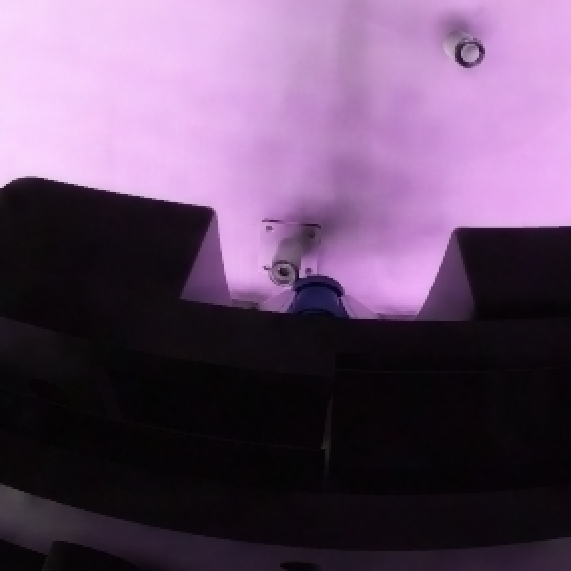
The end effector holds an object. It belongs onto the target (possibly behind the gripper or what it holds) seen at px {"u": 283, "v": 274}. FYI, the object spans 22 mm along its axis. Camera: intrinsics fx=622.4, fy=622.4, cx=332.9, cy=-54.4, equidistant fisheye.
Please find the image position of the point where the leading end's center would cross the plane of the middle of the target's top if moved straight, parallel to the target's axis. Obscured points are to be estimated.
(319, 288)
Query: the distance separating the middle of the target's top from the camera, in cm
17.3 cm
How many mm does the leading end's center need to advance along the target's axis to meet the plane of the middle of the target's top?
3.0 mm
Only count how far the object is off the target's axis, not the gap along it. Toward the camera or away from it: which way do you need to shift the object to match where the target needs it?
Toward
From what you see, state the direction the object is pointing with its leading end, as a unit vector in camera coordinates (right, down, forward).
[0.02, -0.10, 1.00]
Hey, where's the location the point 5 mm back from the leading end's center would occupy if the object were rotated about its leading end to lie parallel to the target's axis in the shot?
(317, 303)
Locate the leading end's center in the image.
(318, 294)
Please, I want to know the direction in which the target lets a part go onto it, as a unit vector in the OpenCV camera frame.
[0.03, 0.04, 1.00]
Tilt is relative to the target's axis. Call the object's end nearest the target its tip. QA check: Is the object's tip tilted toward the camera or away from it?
The tip is tilted 8° toward the camera.
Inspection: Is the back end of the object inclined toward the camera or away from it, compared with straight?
The back end is inclined 8° away from the camera.
